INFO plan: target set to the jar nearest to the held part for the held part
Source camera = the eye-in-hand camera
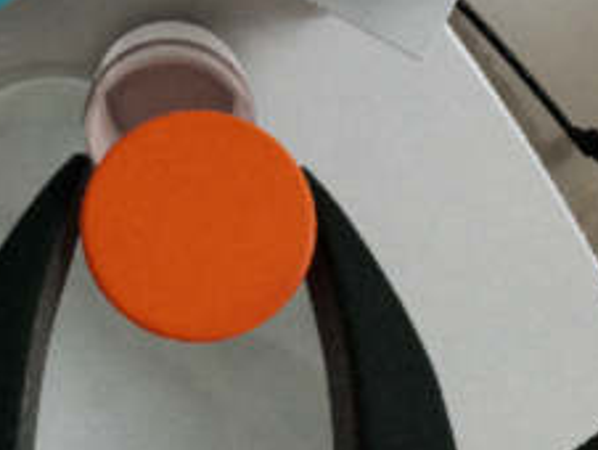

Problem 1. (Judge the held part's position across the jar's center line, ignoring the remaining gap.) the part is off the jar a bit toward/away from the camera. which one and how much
away, 14 mm
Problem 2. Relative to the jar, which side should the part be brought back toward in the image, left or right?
Left
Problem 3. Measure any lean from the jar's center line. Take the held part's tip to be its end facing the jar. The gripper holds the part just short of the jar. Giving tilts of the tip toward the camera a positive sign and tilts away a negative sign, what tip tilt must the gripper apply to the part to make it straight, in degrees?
+38.2°
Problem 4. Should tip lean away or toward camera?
toward
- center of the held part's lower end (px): x=196, y=235
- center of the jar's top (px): x=169, y=139
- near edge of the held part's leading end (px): x=191, y=132
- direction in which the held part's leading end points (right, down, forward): [0.04, 0.21, 0.98]
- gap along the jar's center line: 35 mm
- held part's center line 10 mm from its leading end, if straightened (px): x=197, y=254
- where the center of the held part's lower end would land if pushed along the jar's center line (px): x=193, y=182
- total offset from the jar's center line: 15 mm
